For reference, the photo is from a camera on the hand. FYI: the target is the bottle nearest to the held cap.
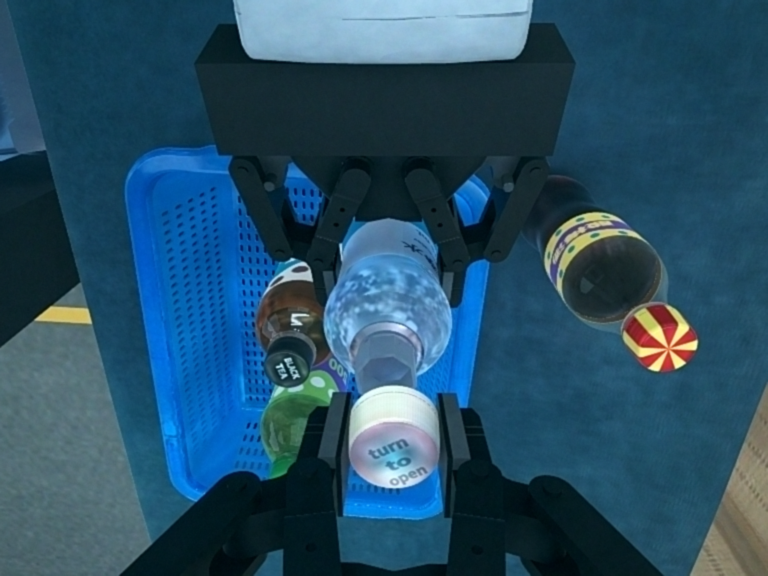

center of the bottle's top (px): (385, 379)
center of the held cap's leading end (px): (394, 421)
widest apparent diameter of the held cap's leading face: 90 px
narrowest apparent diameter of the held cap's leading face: 70 px
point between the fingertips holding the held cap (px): (394, 425)
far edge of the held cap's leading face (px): (393, 455)
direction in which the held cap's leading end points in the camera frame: [0.02, -0.44, 0.90]
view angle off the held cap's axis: 40°

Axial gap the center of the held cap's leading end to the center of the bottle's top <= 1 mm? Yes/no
no
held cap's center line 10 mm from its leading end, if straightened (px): (394, 442)
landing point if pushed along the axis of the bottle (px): (394, 372)

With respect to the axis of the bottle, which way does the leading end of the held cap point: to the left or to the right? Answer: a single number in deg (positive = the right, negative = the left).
0

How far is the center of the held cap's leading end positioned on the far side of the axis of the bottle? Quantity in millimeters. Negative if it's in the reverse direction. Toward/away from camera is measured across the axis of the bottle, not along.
-3.5

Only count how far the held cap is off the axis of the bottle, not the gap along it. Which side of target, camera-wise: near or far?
Near.
